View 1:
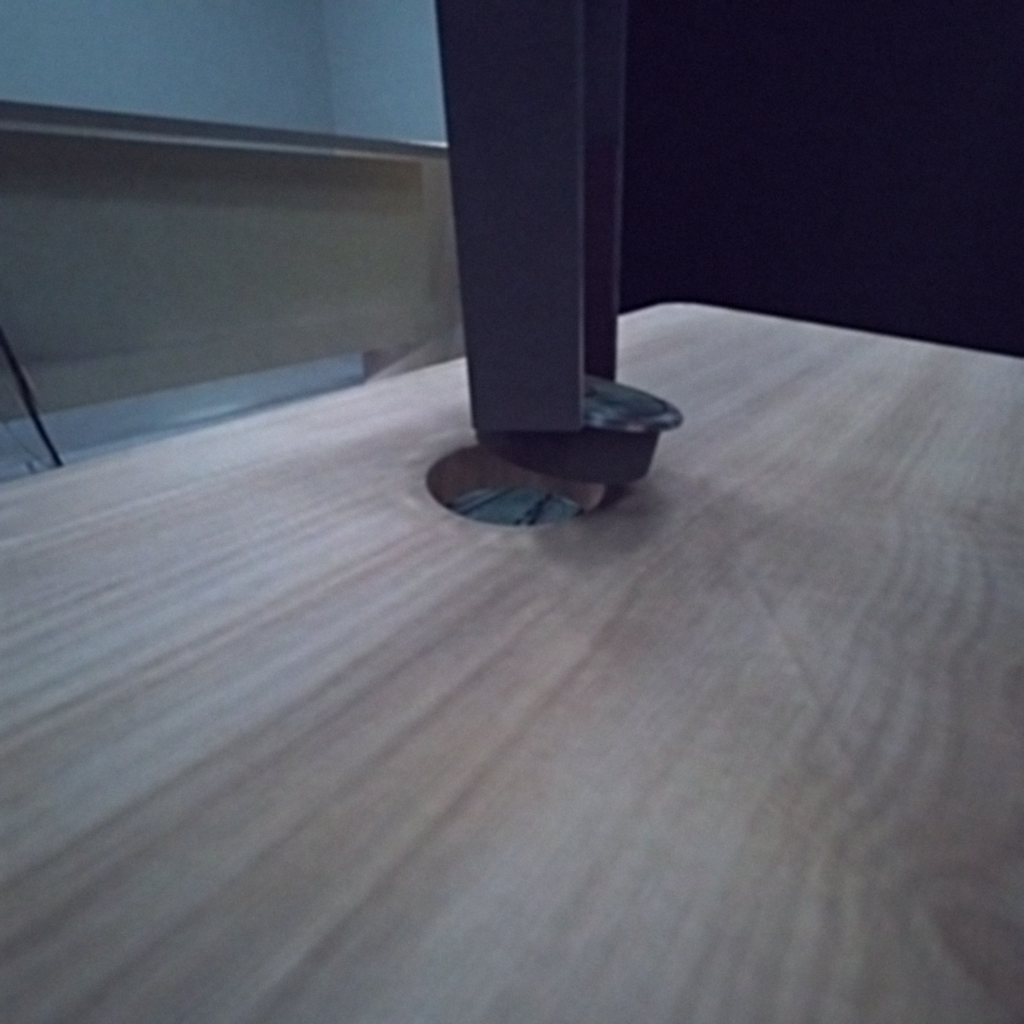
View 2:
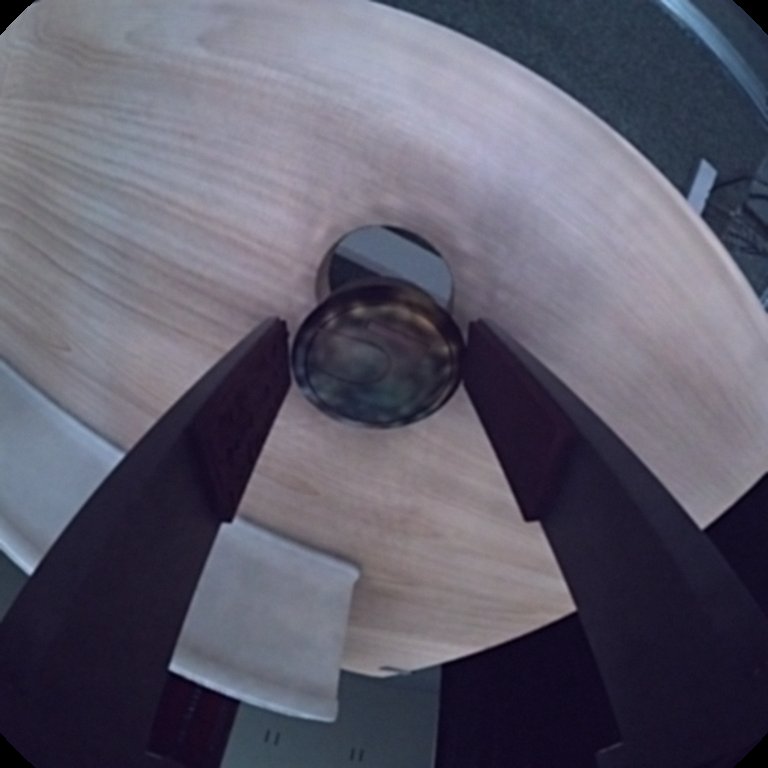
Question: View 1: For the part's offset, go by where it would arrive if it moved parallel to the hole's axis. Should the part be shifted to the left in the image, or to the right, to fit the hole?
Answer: It should be shifted to the left.
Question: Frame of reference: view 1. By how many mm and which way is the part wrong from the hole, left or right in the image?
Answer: 10.9 mm right
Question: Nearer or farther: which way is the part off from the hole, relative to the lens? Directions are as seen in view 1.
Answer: Nearer
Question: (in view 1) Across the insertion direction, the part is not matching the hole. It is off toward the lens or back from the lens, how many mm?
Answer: Toward the lens, 2.0 mm.
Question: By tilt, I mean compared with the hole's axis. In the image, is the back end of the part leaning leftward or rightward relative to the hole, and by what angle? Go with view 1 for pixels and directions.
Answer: Rightward, 8.2°
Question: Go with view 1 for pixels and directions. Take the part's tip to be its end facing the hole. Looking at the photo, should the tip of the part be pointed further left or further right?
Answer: It should be pointed further right.
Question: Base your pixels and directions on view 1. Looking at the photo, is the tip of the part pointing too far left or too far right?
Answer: It's pointing too far left.
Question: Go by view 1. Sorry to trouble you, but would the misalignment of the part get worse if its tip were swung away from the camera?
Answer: No
